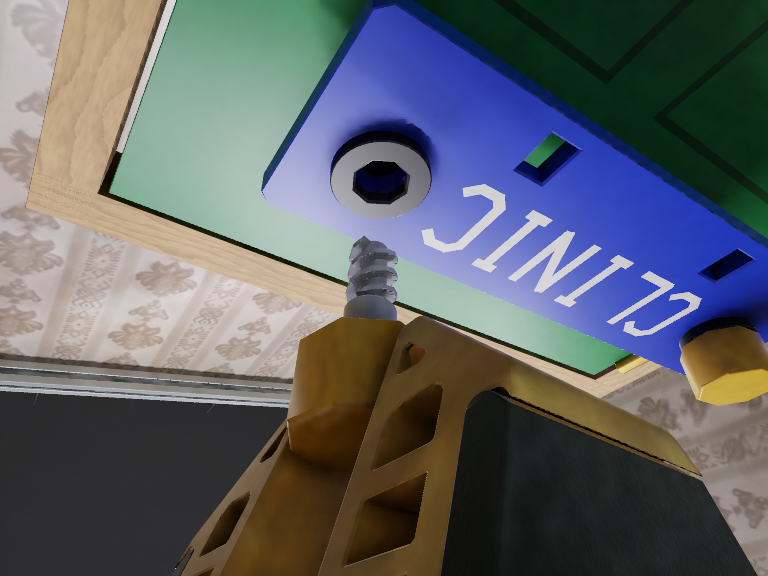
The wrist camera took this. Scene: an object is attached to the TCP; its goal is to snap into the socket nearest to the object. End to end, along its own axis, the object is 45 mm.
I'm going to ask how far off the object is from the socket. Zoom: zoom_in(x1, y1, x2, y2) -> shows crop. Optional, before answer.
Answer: zoom_in(170, 100, 510, 440)
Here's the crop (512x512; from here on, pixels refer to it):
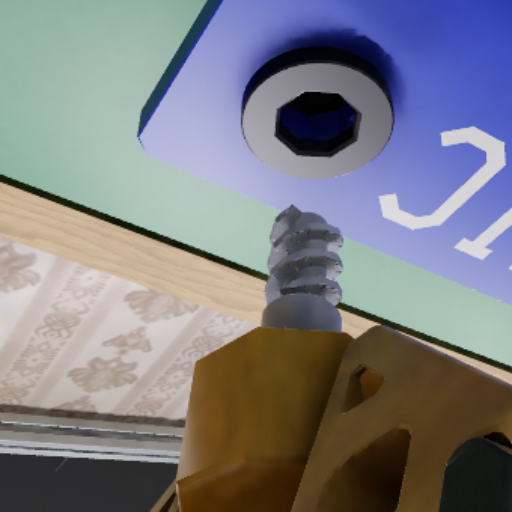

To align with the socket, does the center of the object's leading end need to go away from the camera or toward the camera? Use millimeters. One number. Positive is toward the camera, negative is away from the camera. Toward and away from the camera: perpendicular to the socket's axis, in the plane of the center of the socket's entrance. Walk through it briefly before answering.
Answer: Leading end at [307, 225], socket at [317, 125]
Gap along the axis ≈ 19.6 mm
Pushed straight in, it lands at [304, 134]
Its miss has a component of 8.5 px away from the camera
Scale that way ≈ 4.88 px/mm
Offset = 8.5 / 4.88 = 1.7 mm
Answer: 1.7

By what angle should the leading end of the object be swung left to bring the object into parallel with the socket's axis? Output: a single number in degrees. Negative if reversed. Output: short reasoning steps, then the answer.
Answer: Leading end at [307, 225]
30 mm back along its center line: [296, 401]
If it were straight, that would be at [313, 409]
The difference has a component of 16.2 px left
At about 8.33 px/mm, that's 16.2 / 8.33 = 1.9 mm
Its rear end leans asin(1.9 / 30) = 4° that way, so its leading end points right
Answer: 4

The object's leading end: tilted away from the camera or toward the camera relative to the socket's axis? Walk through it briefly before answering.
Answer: If it were straight, the object would be seen about 48° from end-on
It's seen about 44° from end-on
Its rear end leans 48 - 44 = 4° toward the camera, so its leading end points away from the camera
Answer: Away

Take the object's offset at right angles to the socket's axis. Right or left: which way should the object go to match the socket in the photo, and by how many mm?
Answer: Right, 2.2 mm

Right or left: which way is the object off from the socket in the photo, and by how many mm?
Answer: Left, 2.2 mm

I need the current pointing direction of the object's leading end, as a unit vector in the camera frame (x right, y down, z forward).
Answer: [0.03, -0.74, 0.67]
